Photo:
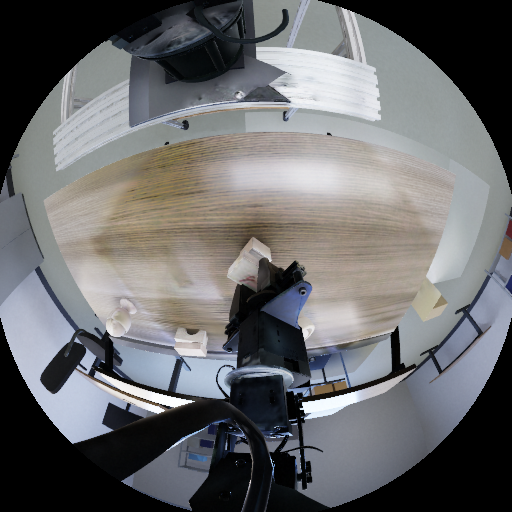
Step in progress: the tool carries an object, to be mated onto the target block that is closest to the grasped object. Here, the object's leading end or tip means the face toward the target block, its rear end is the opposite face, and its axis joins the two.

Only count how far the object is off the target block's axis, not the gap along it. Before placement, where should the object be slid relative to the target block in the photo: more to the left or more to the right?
It should be slid more to the left.
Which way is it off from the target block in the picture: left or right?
Right
